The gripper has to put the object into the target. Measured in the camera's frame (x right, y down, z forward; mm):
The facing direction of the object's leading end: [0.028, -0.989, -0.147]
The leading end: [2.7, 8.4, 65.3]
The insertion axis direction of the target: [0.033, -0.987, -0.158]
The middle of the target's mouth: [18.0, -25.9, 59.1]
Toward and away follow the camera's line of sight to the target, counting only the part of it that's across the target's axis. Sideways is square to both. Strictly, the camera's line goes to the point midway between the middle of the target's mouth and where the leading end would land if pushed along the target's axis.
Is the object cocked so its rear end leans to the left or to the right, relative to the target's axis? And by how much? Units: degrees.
0°
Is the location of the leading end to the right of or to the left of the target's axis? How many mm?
14.1 mm left
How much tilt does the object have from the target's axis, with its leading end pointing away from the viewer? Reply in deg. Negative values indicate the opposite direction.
1
